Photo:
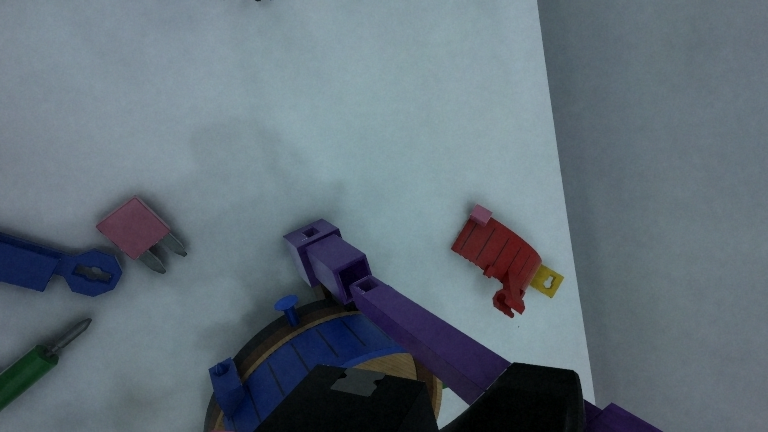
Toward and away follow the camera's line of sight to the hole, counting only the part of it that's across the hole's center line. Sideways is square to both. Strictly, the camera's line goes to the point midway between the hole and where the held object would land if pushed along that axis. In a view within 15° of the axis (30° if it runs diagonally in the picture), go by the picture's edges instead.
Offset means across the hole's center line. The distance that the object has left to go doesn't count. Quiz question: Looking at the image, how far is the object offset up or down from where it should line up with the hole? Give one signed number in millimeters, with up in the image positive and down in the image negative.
-2.4 mm
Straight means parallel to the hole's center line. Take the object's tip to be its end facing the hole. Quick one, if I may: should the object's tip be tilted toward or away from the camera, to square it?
Toward
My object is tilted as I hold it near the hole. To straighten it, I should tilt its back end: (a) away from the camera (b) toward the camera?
a
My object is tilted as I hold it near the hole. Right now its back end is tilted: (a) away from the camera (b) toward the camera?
b
